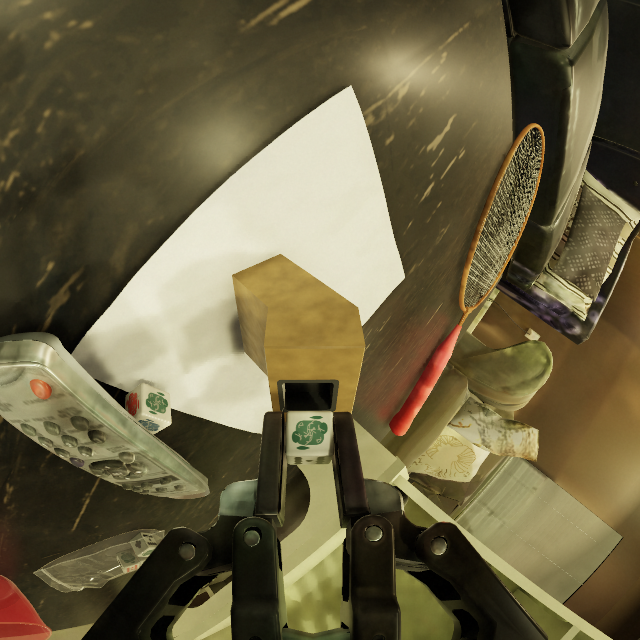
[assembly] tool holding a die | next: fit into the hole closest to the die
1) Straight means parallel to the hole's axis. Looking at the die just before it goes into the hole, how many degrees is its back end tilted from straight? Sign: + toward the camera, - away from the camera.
-11°
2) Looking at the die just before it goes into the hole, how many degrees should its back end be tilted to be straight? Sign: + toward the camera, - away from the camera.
+11°
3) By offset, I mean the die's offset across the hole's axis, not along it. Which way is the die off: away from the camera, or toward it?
toward
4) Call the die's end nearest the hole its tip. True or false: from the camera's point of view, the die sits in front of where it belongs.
True
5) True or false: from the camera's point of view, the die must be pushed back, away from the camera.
True
